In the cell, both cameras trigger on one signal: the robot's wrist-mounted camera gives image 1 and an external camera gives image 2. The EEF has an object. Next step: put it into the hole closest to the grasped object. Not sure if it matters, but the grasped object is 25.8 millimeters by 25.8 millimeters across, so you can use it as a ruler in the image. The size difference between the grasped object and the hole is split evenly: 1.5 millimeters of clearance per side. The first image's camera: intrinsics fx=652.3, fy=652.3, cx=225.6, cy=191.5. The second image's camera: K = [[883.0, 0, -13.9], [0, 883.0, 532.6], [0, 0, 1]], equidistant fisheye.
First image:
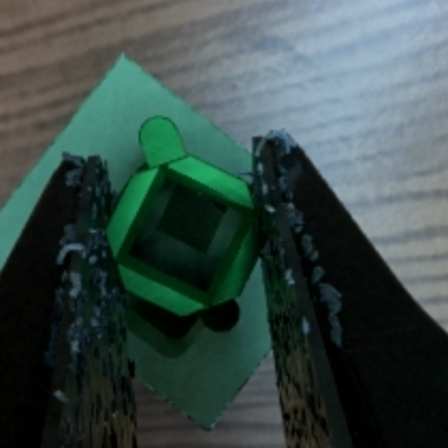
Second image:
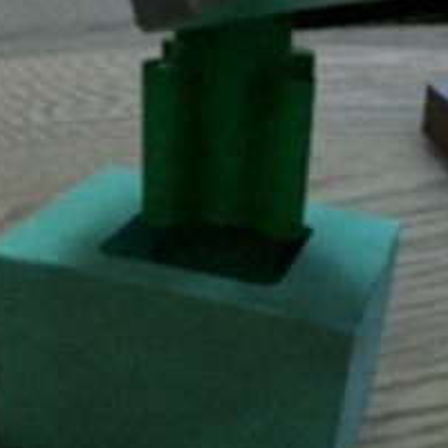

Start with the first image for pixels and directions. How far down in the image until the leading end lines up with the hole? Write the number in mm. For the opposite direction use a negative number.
8.5
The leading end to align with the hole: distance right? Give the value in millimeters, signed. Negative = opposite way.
-5.9
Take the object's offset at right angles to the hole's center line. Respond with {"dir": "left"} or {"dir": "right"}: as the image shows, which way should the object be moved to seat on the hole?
{"dir": "left"}
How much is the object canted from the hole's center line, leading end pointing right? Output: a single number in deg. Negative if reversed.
1
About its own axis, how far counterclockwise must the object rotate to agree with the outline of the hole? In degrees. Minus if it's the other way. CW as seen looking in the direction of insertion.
-12
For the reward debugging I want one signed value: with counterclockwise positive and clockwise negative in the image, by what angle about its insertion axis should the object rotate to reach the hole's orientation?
-12°
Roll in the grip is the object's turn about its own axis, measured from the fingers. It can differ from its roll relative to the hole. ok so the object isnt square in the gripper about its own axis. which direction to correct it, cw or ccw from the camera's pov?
ccw
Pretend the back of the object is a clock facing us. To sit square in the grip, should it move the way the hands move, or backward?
It should move backward, 32°.
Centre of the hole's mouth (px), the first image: x=162, y=259
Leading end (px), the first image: x=192, y=216
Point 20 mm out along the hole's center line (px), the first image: x=155, y=271
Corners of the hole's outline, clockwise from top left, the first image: x=148, y=154, x=267, y=246, x=175, y=365, x=55, y=273
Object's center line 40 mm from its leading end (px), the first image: x=187, y=232
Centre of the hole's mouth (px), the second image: x=210, y=236
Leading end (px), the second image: x=227, y=204
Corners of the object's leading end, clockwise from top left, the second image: x=163, y=173, x=305, y=188, x=302, y=243, x=138, y=224
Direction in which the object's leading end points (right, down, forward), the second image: [0.07, 0.74, 0.67]
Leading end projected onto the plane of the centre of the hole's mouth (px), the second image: x=226, y=216
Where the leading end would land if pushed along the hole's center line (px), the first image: x=192, y=215
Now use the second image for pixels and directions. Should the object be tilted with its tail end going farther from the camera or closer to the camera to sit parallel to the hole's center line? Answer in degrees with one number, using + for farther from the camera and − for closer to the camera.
1
